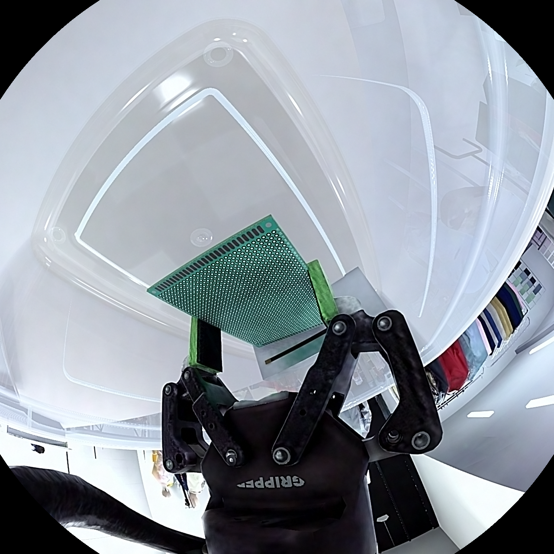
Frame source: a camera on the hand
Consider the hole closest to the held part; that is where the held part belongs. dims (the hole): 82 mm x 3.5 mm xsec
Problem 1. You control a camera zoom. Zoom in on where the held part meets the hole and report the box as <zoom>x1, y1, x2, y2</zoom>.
<zoom>130, 170, 370, 410</zoom>
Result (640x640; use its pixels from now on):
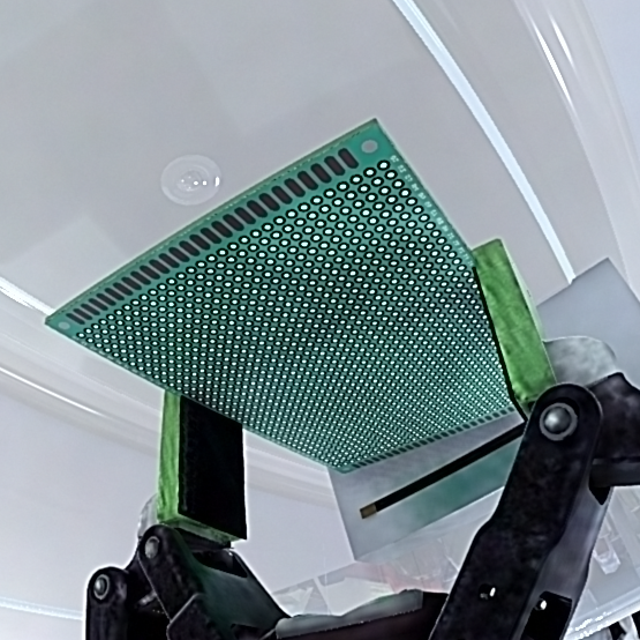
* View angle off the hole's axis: 25.1°
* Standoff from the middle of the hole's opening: 10 mm
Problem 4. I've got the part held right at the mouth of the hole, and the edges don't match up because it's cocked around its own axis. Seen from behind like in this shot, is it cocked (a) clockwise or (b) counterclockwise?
a
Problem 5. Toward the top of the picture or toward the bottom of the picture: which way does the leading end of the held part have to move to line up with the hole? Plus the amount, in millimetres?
Down, 5 mm
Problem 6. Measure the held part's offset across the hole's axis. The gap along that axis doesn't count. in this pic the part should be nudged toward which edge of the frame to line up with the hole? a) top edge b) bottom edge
b
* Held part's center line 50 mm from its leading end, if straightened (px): x=370, y=383
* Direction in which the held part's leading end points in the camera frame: [0.46, 0.47, 0.75]
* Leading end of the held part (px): x=448, y=435
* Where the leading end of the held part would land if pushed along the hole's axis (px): x=460, y=442
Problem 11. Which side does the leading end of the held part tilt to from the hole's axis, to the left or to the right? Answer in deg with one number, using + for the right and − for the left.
-0.8
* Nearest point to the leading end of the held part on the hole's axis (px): x=466, y=446
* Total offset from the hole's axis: 8 mm
